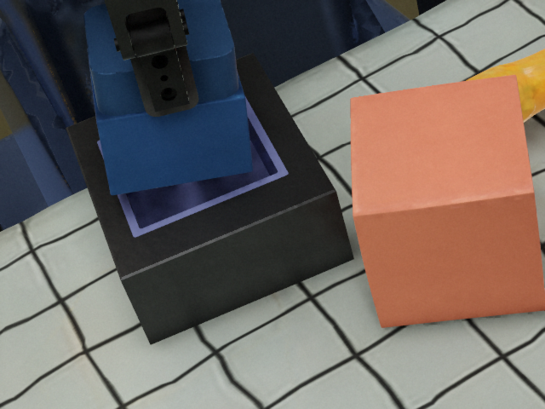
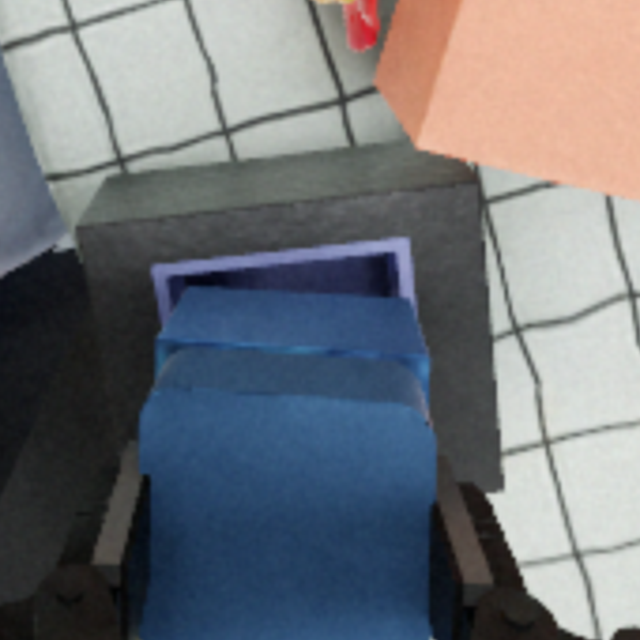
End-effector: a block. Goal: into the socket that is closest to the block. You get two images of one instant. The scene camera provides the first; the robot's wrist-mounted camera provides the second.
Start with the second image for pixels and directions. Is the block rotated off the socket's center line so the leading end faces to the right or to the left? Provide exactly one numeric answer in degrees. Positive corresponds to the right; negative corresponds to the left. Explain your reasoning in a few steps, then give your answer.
Leading end at (294, 401)
50 mm back along its center line: (283, 514)
If it were straight, that would be at (303, 552)
The difference has a component of 17.6 px to the left
At about 4.8 px/mm, that's 17.6 / 4.8 = 3.7 mm
Its back end leans asin(3.7 / 50) = 4° that way, so its leading end points to the right
So: 4
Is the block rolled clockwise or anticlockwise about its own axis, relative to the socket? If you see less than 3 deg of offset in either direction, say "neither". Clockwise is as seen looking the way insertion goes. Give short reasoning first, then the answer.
Across its leading end, its midline runs from (185, 393) to (409, 410)
Matched to the socket, that would run from (186, 408) to (408, 395)
So it's rolled about 8° clockwise
So: Clockwise
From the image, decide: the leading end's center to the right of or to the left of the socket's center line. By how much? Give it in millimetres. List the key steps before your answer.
Leading end at (294, 401), socket at (294, 367)
Gap along the axis ≈ 9.6 mm
Pushed straight in, it lands at (293, 380)
Its miss has a component of 1.4 px to the left
Scale that way ≈ 3.5 px/mm
Offset = 1.4 / 3.5 = 0.4 mm
So: Left, 0.4 mm
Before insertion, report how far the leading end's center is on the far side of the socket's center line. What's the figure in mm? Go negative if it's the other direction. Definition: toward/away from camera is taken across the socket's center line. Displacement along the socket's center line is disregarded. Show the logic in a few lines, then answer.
The second image: leading end at (294, 401), socket at (294, 367)
The first image: leading end at (174, 144), socket at (188, 157)
Let g be the gap along the axis, d the offset away from the second image's camera, and s the offset to the right in the second image
s ≈ -0.4 mm
In the second image it looks 8.8 mm out along the axis: 0.55 g + 0.84 d = 8.8
In the first image it looks 7.7 mm out along the axis: 0.77 g + 0.01 d - 0.64 s = 7.7
Solving: g = 9.6 mm, d = 4.2 mm
So: 4.2
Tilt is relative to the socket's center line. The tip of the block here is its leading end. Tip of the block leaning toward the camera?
No
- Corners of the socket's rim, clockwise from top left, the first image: (105, 142), (233, 91), (278, 172), (139, 229)
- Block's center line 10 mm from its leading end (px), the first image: (171, 125)
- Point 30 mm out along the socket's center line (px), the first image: (170, 106)
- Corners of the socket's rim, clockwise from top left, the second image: (166, 276), (396, 251), (418, 455), (199, 474)
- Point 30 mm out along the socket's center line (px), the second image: (298, 438)
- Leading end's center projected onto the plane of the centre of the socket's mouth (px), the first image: (179, 159)
